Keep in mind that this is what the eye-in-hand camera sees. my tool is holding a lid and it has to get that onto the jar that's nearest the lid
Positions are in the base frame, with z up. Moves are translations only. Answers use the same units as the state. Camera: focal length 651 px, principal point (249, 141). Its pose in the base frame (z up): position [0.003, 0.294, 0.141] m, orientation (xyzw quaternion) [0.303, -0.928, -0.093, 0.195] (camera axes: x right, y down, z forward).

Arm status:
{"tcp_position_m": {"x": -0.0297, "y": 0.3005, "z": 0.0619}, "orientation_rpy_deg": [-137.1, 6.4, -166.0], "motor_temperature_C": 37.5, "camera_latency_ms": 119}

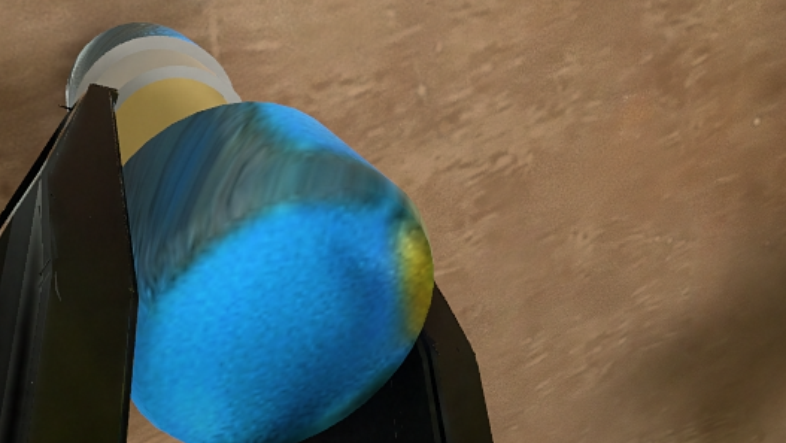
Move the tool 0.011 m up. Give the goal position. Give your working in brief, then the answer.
Now at {"x": -0.0297, "y": 0.3005, "z": 0.0619}
Move by {"x": 0.0000, "y": 0.0000, "z": 0.0110}
x: -0.0297 + 0.0000 = -0.0297
y: 0.3005 + 0.0000 = 0.3005
z: 0.0619 + 0.0110 = 0.0729
Answer: {"x": -0.0297, "y": 0.3005, "z": 0.0729}

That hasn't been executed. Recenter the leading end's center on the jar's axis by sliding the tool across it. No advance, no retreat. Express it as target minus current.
{"x": -0.0005, "y": -0.0002, "z": 0.0000}
